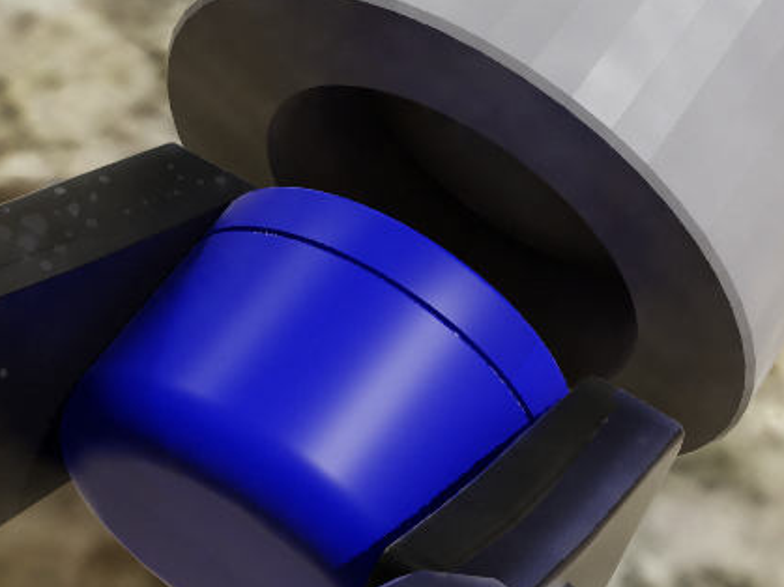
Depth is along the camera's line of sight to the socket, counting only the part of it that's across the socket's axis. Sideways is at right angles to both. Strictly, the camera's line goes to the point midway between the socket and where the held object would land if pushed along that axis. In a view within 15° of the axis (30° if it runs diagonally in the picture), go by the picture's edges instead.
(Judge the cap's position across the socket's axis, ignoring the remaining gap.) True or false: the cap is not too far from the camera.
True
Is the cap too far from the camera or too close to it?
Too close to the camera, by 3.0 mm.
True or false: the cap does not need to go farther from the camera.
False
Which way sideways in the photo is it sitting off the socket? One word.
right
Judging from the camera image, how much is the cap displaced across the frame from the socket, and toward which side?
0.8 mm toward the right
